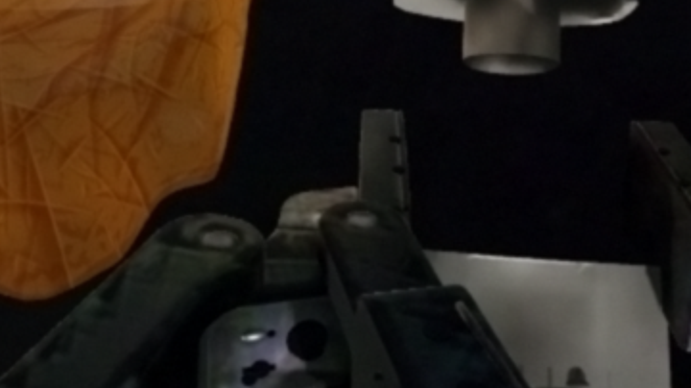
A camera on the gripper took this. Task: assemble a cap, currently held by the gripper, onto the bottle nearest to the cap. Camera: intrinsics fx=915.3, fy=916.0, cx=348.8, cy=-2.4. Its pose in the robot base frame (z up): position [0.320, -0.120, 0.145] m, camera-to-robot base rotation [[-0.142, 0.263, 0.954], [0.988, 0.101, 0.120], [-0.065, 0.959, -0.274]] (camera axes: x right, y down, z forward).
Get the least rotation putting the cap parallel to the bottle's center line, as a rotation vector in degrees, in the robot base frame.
[0, 0, 0]
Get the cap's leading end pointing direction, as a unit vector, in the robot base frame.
[-0.01, 0.00, -1.00]
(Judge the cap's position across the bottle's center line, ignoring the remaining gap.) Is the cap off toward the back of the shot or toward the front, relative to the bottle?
Toward the front
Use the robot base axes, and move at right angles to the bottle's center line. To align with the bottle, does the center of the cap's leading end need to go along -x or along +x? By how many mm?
+x, 9.6 mm
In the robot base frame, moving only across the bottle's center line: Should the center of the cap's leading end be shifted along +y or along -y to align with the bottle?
+y
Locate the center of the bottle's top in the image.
[511, 64]
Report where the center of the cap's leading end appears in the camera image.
[520, 256]
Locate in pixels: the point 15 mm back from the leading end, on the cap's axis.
[518, 352]
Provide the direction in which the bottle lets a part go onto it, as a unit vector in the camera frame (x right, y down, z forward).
[0.06, -0.96, 0.27]
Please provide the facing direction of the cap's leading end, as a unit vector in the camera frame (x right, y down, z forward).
[0.07, -0.96, 0.27]
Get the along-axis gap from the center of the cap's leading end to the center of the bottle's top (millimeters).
34.9 mm
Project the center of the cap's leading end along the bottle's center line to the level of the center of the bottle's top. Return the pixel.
[522, 53]
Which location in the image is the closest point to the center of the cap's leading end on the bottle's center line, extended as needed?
[507, 256]
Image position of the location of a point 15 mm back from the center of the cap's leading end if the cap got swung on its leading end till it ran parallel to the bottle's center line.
[519, 352]
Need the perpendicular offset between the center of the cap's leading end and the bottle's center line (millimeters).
9.6 mm
